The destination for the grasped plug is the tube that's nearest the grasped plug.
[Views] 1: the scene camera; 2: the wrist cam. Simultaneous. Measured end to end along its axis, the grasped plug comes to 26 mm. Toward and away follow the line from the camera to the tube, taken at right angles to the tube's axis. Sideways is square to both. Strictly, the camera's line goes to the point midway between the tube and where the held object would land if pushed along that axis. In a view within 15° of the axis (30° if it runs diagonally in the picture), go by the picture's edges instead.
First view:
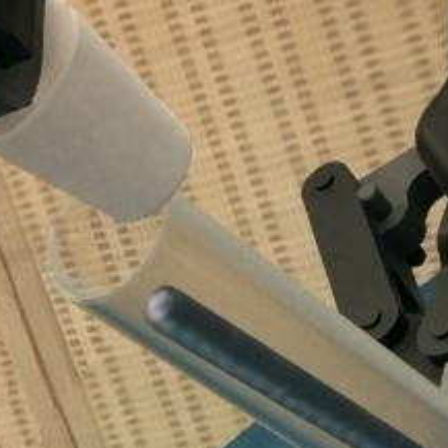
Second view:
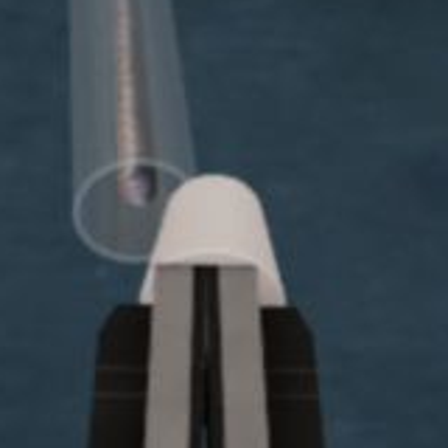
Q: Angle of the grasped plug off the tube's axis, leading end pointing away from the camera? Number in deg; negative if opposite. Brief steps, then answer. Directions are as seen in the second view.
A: If it were straight, the grasped plug would be seen about 38° from end-on
It's seen about 32° from end-on
Its tail end leans 38 - 32 = 6° towards the camera, so its leading end points away from the camera
=> 6
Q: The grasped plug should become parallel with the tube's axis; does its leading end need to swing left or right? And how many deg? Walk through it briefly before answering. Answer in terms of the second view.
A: Leading end at (214, 214)
10 mm back along its center line: (213, 250)
If it were straight, that would be at (221, 254)
The difference has a component of 7.0 px left
At about 6.58 px/mm, that's 7.0 / 6.58 = 1.1 mm
Its tail end leans asin(1.1 / 10) = 6° that way, so its leading end points right
=> Left, 6 deg
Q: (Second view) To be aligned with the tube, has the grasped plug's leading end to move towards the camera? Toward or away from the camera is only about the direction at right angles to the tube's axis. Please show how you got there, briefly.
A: The second view: leading end at (214, 214), tube at (138, 214)
The first view: leading end at (151, 174), tube at (103, 232)
Let g be the gap along the axis, d the offset away from the second view's camera, and s the offset to the right in the second view
s ≈ 12.1 mm
In the second view it looks 1.2 mm out along the axis: 0.61 g + 0.79 d - 0.04 s = 1.2
In the first view it looks -0.9 mm out along the axis: 0.74 g - 0.47 d - 0.48 s = -0.9
Solving: g = 5.4 mm, d = -2.0 mm
=> No
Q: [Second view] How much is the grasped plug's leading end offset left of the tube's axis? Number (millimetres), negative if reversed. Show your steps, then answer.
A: Leading end at (214, 214), tube at (138, 214)
Gap along the axis ≈ 5.4 mm
Pushed straight in, it lands at (210, 194)
Its miss has a component of 74.4 px right
Scale that way ≈ 6.16 px/mm
Offset = 74.4 / 6.16 = 12.1 mm
=> -12.1
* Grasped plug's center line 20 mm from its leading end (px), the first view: (46, 94)
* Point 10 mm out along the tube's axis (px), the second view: (141, 253)
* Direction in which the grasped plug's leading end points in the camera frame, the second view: [0.01, -0.61, 0.79]
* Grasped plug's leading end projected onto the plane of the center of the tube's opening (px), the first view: (175, 192)
